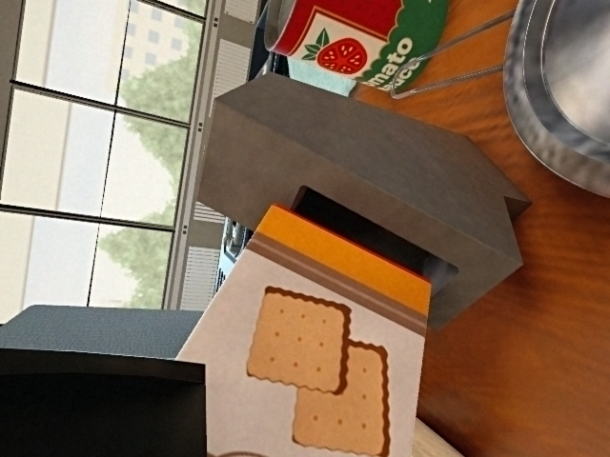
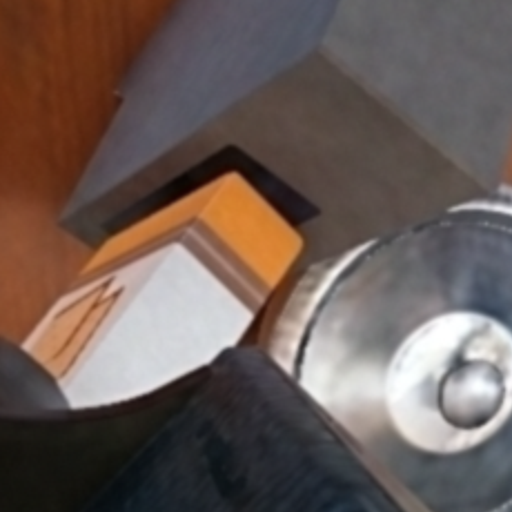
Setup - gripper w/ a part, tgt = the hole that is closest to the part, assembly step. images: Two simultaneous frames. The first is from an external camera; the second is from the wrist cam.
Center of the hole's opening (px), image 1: (364, 249)
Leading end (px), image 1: (341, 256)
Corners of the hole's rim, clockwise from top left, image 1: (301, 183), (461, 269), (419, 308), (279, 232)
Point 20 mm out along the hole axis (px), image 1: (349, 297)
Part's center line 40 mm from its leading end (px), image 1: (290, 397)
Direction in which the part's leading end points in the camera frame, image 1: [0.34, -0.69, 0.64]
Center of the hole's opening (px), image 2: (201, 220)
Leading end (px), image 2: (200, 237)
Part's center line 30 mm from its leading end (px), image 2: (107, 361)
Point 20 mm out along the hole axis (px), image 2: (160, 307)
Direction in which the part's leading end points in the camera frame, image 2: [0.52, -0.71, 0.48]
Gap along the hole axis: 6 mm
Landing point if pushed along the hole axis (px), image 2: (213, 209)
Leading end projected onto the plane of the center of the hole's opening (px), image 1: (346, 242)

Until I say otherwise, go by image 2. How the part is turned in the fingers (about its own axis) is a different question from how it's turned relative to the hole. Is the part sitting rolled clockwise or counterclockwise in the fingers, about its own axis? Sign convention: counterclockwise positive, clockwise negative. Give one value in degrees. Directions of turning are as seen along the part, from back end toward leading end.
0

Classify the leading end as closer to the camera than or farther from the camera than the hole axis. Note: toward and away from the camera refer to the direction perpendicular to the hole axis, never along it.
Closer

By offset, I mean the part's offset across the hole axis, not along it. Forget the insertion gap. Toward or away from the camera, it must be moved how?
Away from the camera

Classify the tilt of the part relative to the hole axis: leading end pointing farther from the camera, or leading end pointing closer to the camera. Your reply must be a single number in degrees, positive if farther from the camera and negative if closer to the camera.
+1

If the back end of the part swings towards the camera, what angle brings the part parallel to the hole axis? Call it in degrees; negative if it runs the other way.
-1
